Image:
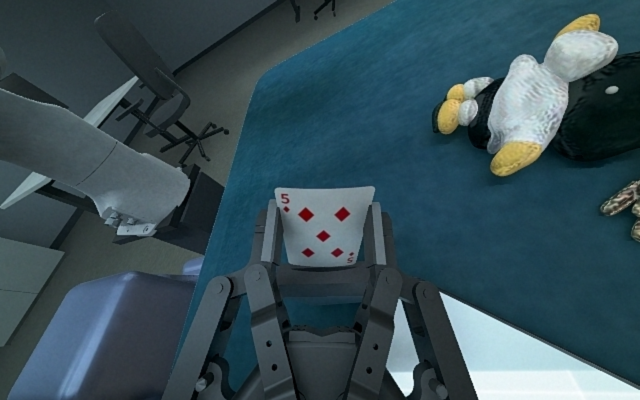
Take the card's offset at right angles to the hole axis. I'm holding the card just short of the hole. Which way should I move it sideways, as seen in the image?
Right.

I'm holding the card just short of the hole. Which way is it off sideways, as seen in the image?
Left.

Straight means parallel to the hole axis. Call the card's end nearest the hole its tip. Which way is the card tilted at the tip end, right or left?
Left

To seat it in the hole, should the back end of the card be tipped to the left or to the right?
left

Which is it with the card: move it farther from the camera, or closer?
Move it closer to the camera, 2 mm.
